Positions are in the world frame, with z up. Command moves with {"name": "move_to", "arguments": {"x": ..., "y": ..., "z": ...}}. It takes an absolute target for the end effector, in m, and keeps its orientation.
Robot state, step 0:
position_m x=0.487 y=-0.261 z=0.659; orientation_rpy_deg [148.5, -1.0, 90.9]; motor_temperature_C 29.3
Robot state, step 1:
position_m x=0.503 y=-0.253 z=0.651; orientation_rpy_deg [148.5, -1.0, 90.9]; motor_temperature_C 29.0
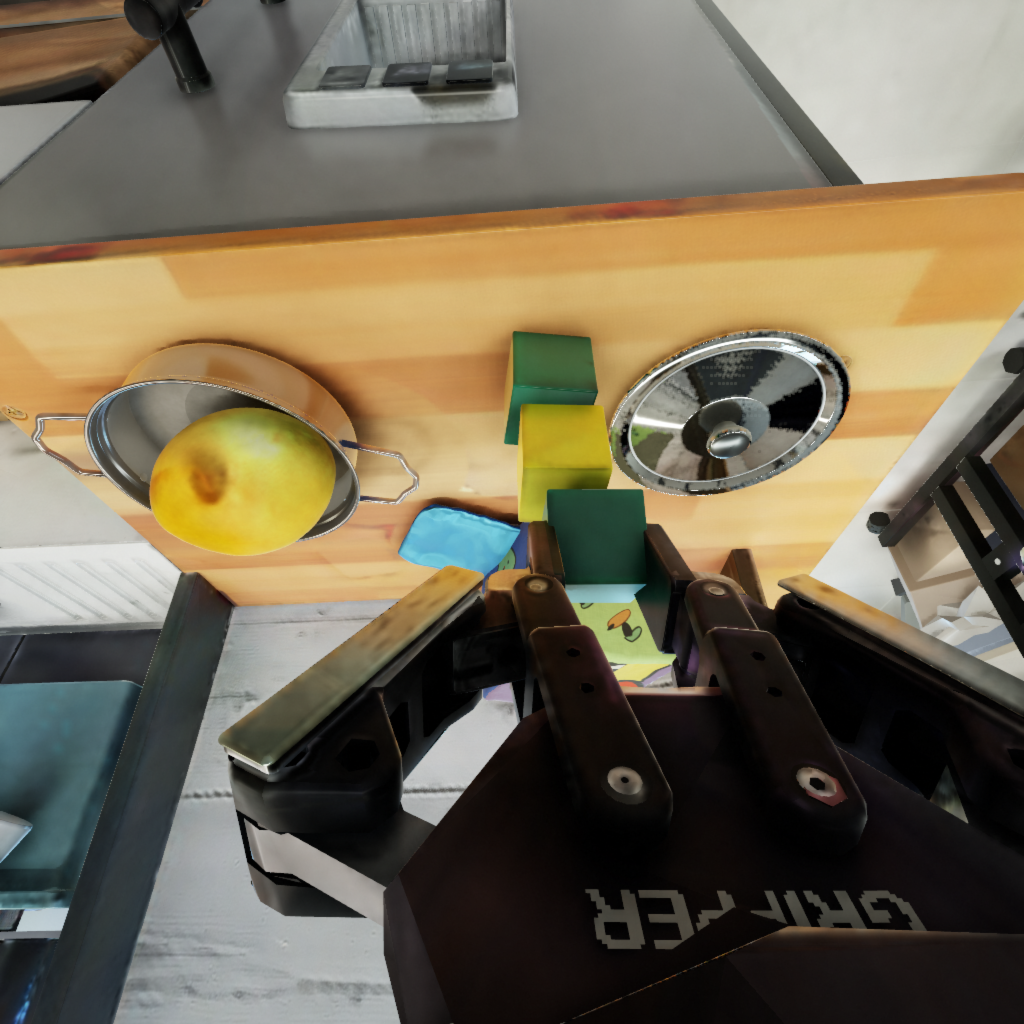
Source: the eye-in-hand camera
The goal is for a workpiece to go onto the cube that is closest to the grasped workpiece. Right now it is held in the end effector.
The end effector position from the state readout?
x=0.503 y=-0.253 z=0.651
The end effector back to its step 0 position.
{"name": "move_to", "arguments": {"x": 0.487, "y": -0.261, "z": 0.659}}
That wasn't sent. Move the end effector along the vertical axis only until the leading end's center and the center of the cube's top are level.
{"name": "move_to", "arguments": {"x": 0.503, "y": -0.253, "z": 0.645}}
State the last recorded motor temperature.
29.0 C
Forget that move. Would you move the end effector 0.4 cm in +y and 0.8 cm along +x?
{"name": "move_to", "arguments": {"x": 0.511, "y": -0.249, "z": 0.651}}
